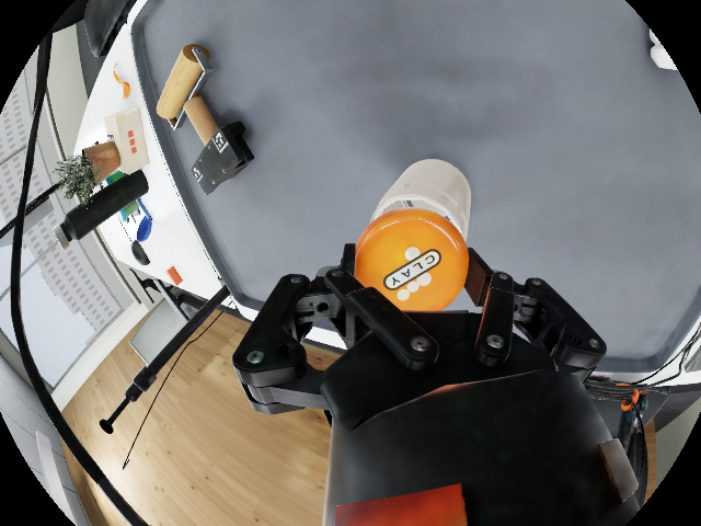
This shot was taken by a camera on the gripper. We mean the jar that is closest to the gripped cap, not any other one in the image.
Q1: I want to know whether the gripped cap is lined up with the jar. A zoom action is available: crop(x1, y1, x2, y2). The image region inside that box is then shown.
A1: crop(300, 140, 520, 360)
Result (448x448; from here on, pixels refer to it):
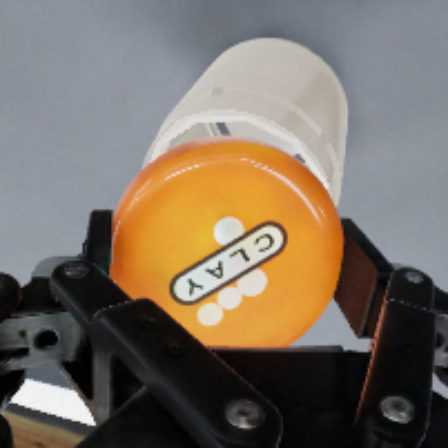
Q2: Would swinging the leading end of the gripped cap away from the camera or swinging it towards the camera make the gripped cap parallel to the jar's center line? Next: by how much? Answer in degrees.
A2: 24° towards
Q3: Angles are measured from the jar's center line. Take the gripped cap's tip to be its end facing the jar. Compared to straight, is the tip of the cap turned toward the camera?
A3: No
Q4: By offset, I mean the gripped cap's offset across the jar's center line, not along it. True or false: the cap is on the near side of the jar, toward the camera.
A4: False
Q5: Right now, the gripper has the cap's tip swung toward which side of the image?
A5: Left
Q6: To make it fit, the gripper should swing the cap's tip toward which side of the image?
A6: Right
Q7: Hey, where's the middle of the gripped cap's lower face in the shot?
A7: [223, 249]
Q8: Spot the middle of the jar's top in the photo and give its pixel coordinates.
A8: [233, 203]
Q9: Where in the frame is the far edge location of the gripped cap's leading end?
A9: [193, 347]
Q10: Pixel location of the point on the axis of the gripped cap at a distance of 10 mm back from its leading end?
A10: [229, 261]
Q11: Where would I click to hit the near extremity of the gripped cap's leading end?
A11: [254, 137]
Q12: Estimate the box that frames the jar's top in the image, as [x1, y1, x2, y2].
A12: [144, 114, 328, 279]
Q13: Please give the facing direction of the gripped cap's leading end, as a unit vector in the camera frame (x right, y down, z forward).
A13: [0.04, -0.36, 0.93]
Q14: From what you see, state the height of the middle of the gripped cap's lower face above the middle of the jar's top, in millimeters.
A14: 18.9
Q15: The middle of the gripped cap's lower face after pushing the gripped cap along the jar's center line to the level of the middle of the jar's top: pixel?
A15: [237, 217]
